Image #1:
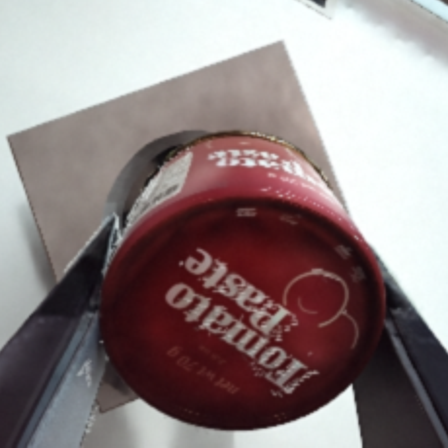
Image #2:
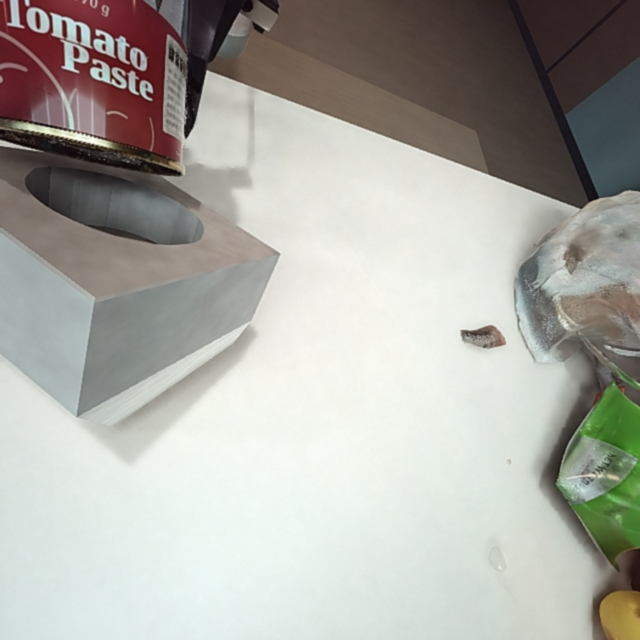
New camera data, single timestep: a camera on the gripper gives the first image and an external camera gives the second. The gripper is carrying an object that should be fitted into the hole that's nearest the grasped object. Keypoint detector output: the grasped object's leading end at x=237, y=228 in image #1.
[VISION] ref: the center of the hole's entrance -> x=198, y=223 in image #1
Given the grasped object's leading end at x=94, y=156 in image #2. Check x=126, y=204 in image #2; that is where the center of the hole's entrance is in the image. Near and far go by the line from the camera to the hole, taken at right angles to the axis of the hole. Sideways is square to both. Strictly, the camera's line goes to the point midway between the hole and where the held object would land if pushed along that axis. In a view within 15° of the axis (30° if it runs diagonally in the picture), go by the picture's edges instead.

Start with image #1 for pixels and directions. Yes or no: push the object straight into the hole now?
No. Swing the object's rear end 22 deg up in the image, pivoting on its leading end. Move the object 11.5 mm left. Then guide it straight in.
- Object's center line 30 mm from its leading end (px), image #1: x=242, y=296
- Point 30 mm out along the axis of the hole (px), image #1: x=188, y=231
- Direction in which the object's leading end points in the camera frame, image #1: [-0.05, -0.30, 0.95]
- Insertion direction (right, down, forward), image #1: [-0.04, 0.08, 1.00]
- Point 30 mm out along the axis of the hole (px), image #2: x=141, y=118
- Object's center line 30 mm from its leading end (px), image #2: x=91, y=48
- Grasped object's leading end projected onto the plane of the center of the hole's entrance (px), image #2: x=88, y=197
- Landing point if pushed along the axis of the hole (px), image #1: x=236, y=225
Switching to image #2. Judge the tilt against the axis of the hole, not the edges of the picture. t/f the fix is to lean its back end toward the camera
true
